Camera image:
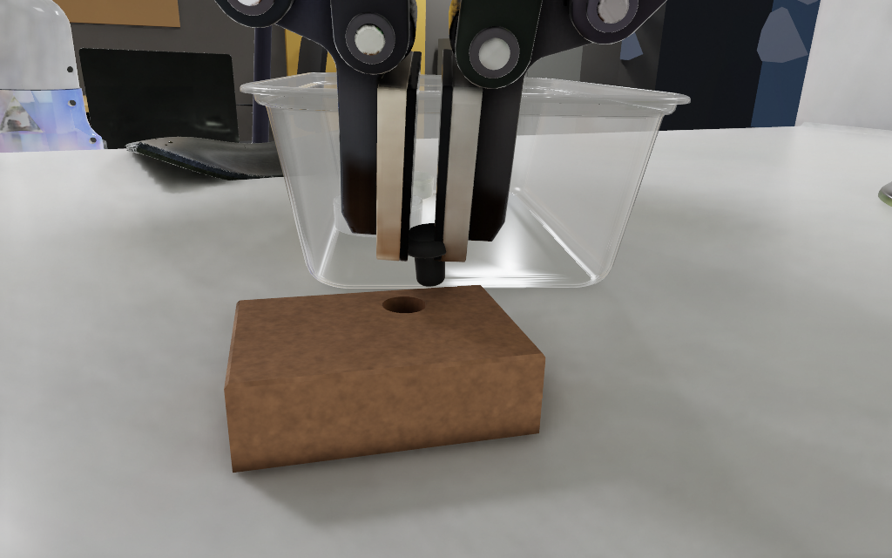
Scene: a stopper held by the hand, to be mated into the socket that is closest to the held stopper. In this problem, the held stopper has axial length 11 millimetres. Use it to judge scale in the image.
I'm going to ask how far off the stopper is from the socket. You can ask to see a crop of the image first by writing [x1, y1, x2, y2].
[360, 200, 520, 360]
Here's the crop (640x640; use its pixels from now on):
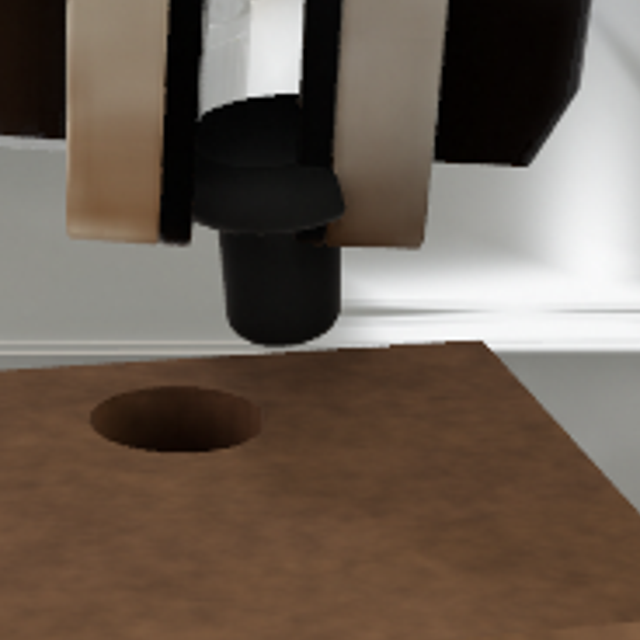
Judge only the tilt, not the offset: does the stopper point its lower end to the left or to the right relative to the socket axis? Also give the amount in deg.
4° right
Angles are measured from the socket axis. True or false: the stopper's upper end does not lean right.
true
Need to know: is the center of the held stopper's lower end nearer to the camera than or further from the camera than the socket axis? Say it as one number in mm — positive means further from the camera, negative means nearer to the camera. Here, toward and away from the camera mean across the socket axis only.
6.7
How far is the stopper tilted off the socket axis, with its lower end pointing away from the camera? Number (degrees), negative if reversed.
10
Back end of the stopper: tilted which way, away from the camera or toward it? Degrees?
Toward the camera, 10°
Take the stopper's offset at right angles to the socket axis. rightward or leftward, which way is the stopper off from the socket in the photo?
rightward
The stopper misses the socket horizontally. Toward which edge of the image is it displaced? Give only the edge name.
right
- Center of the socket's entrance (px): [179, 418]
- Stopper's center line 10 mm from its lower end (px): [273, 151]
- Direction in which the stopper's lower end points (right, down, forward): [0.04, 0.87, 0.49]
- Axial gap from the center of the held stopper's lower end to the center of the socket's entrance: 2.6 mm
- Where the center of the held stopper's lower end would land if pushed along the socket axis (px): [283, 372]
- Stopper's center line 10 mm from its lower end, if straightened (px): [288, 138]
